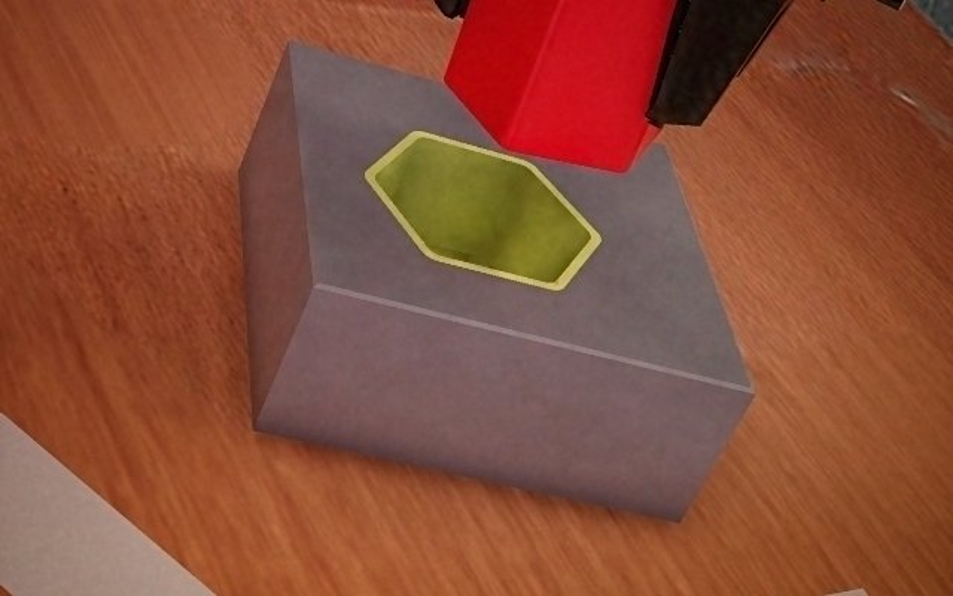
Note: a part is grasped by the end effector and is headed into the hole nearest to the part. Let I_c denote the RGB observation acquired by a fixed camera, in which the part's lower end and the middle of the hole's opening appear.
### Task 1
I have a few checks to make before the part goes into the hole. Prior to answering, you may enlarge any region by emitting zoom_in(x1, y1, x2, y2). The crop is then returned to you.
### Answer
zoom_in(280, 0, 740, 460)
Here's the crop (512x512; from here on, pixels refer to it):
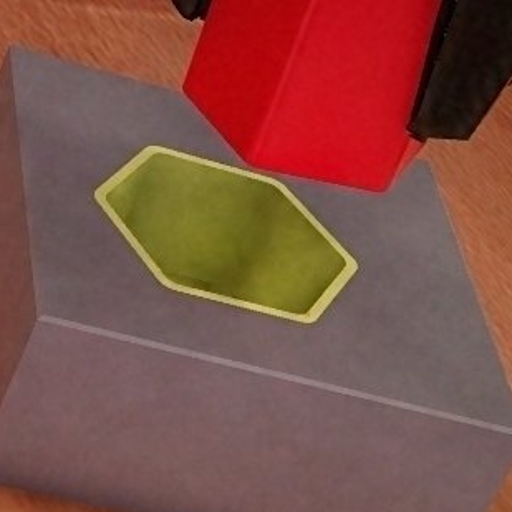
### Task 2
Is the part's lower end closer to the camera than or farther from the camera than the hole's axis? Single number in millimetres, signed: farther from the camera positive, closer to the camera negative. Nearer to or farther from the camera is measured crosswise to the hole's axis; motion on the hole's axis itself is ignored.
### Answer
3.0
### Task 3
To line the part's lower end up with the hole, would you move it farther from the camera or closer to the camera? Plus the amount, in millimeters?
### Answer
closer, 3.0 mm
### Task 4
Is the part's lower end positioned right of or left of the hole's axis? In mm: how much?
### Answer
right, 3.5 mm
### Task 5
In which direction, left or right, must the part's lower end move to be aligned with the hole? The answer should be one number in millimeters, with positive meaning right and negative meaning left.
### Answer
-3.5
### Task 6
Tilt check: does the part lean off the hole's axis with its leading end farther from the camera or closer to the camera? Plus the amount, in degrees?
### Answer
farther, 2 deg
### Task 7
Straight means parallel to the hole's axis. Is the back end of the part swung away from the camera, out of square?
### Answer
No
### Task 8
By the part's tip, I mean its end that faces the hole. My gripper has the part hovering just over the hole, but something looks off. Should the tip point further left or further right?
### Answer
Further left.
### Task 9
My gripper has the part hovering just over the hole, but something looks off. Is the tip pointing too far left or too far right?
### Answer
Too far right.
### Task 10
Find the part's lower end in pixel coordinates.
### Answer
[302, 116]
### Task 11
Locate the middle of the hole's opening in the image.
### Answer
[225, 230]
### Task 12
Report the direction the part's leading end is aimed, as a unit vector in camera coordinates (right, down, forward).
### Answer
[-0.30, 0.77, 0.56]
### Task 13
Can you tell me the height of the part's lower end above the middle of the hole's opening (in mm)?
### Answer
24.2 mm
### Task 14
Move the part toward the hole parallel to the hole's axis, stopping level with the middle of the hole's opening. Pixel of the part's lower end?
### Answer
[247, 231]
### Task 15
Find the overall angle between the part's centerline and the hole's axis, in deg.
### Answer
4 deg
